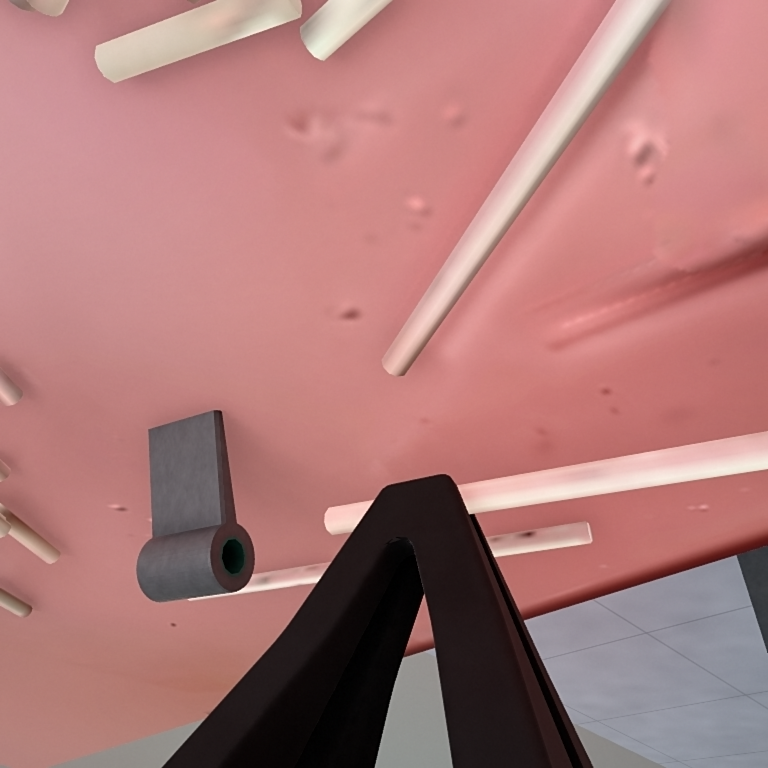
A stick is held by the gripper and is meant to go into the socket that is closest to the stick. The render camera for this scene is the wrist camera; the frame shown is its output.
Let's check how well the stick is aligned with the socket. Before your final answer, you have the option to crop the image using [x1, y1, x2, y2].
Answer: [140, 390, 380, 630]
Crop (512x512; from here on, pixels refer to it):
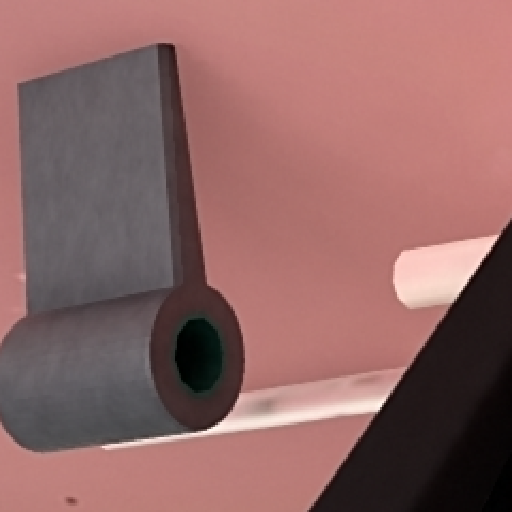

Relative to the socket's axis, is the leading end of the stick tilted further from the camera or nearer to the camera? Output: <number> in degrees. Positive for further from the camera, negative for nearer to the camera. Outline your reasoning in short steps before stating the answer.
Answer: If it were straight, the stick would be seen about 59° from end-on
It's seen about 57° from end-on
Its rear end leans 59 - 57 = 2° nearer to the camera, so its leading end points further from the camera
=> 2

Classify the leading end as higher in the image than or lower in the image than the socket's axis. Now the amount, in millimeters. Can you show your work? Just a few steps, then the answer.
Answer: Leading end at [407, 280], socket at [199, 354]
Gap along the axis ≈ 24.3 mm
Pushed straight in, it lands at [209, 316]
Its miss has a component of 36.3 px toward the top of the picture
Scale that way ≈ 9.9 px/mm
Offset = 36.3 / 9.9 = 3.7 mm
=> 3.7 mm higher

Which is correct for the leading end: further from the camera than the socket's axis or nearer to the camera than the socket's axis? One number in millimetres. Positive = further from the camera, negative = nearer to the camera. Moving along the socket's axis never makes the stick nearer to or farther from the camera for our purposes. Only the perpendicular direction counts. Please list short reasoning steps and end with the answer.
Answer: Leading end at [407, 280], socket at [199, 354]
Gap along the axis ≈ 24.3 mm
Pushed straight in, it lands at [209, 316]
Its miss has a component of 14.1 px further from the camera
Scale that way ≈ 6.36 px/mm
Offset = 14.1 / 6.36 = 2.2 mm
=> 2.2

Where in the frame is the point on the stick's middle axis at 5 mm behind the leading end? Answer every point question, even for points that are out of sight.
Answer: [451, 273]

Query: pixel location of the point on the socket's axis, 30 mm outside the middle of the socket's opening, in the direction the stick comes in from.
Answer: [452, 312]

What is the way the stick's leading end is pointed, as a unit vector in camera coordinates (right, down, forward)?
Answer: [-0.87, 0.23, 0.43]

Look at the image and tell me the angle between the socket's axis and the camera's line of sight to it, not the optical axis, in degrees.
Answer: 50

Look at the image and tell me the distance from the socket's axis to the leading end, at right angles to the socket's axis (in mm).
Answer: 4.3
